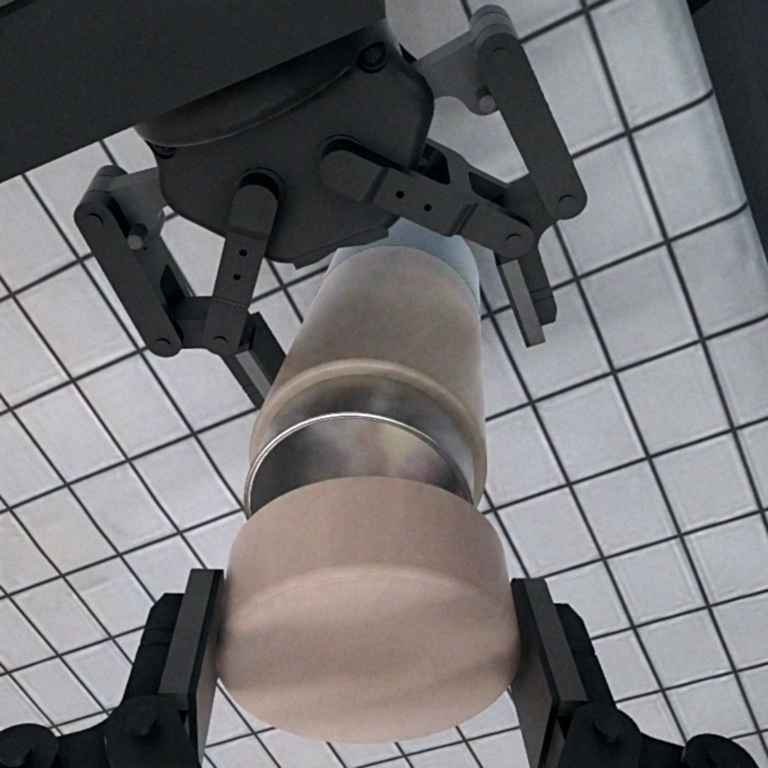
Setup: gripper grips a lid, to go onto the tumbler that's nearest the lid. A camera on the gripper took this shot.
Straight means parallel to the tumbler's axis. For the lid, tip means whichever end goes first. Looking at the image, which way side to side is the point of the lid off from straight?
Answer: Left
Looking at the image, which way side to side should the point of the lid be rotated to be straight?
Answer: Right
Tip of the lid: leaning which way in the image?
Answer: Left
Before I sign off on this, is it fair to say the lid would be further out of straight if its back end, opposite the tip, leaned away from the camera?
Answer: Yes
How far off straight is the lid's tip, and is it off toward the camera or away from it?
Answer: 11°, toward the camera
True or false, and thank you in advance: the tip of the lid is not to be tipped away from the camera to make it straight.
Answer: False
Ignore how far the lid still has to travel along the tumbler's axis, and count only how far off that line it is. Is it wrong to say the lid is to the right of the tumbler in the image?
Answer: No
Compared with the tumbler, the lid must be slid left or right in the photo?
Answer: Left
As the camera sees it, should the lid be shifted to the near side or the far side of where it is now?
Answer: the near side
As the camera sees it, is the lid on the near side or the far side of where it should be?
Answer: the far side
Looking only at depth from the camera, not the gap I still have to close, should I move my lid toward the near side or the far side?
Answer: Toward the near side.
